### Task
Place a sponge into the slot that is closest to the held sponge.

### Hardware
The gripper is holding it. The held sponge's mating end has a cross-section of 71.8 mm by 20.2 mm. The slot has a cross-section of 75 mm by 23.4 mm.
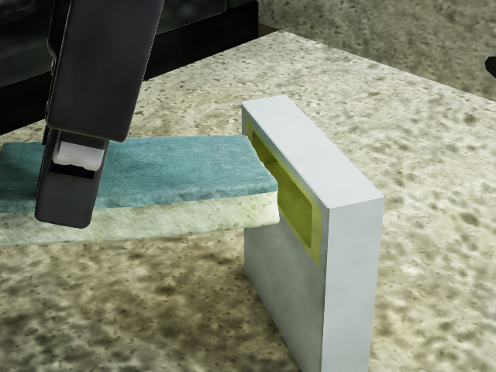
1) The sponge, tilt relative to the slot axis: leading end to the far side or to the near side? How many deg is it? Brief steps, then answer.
If it were straight, the sponge would be seen about 73° from end-on
It's seen about 77° from end-on
Its rear end leans 77 - 73 = 4° to the far side, so its leading end points to the near side
Answer: near side, 4 degrees
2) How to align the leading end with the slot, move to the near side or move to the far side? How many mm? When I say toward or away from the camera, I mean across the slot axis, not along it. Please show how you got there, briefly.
Leading end at (263, 176), slot at (279, 185)
Gap along the axis ≈ 8.5 mm
Pushed straight in, it lands at (280, 173)
Its miss has a component of 3.6 px to the near side
Scale that way ≈ 0.7 px/mm
Offset = 3.6 / 0.7 = 5.1 mm
Answer: far side, 5.1 mm
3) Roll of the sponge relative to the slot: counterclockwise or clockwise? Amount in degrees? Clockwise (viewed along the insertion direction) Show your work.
Across its leading end, its midline runs from (262, 195) to (263, 156)
Matched to the slot, that would run from (261, 194) to (264, 158)
So it's rolled about 10° counterclockwise
Answer: counterclockwise, 10 degrees
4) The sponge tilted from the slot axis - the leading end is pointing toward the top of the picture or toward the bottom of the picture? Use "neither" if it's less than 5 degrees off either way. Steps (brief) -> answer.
Leading end at (263, 176)
50 mm back along its center line: (151, 182)
If it were straight, that would be at (154, 196)
The difference has a component of 14.4 px toward the top of the picture
At about 2.3 px/mm, that's 14.4 / 2.3 = 6.3 mm
Its rear end leans asin(6.3 / 50) = 7° that way, so its leading end points toward the bottom of the picture
Answer: down
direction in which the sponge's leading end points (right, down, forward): [0.98, -0.06, 0.20]
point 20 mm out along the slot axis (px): (238, 193)
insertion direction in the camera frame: [0.94, -0.18, 0.28]
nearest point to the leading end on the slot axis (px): (262, 189)
